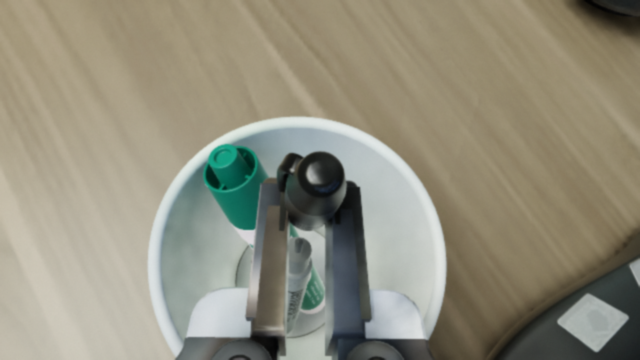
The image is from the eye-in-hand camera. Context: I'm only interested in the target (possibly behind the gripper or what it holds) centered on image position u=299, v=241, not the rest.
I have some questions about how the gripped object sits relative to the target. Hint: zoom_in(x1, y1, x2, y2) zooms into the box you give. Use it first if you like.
zoom_in(220, 150, 330, 260)
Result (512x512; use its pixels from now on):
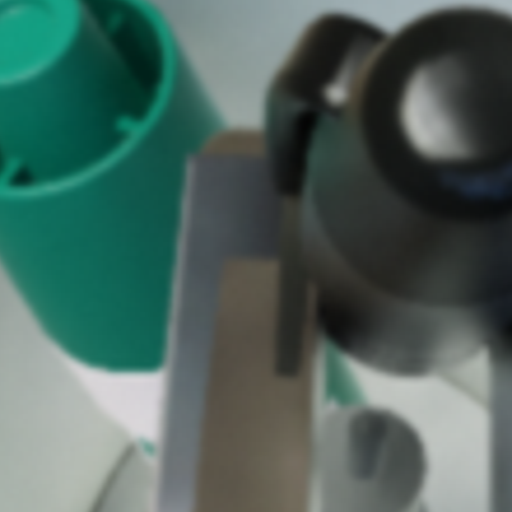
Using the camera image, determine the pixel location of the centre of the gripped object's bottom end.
[411, 269]
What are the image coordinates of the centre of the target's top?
[368, 425]
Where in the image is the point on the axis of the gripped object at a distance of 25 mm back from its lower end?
[431, 210]
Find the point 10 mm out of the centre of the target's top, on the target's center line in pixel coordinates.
[376, 400]
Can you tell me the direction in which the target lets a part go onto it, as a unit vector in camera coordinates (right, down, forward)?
[-0.09, 0.29, 0.95]
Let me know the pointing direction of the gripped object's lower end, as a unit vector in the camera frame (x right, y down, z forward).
[-0.06, 0.17, 0.98]
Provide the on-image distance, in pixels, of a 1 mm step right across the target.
15.2
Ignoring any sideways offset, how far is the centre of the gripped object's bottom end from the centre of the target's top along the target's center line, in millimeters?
Hard to tell when looking along the axis: roughly 9 to 23 mm. A side view would help.
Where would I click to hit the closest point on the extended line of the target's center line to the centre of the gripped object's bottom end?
[385, 370]
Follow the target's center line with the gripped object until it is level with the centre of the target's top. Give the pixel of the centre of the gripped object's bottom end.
[391, 338]
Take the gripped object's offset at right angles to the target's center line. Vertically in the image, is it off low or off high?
High
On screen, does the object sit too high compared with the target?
Yes
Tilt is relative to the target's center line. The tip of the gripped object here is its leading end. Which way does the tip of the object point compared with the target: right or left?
Right
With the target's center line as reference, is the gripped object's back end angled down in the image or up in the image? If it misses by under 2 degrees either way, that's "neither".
down
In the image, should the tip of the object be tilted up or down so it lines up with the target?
down
